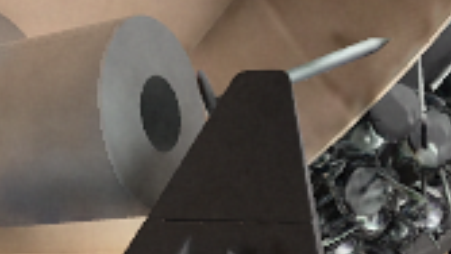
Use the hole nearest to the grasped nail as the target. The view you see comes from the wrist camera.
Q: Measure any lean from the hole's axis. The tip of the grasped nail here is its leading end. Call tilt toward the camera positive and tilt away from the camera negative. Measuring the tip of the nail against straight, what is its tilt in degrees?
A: +18.1°

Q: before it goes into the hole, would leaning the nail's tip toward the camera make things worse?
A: yes

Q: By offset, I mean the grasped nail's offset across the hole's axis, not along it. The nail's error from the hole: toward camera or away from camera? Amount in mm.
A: Toward camera, 3.6 mm.

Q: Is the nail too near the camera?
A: Yes

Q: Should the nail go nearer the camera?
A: No

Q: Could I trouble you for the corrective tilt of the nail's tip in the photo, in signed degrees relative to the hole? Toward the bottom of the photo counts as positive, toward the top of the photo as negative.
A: -12.4°
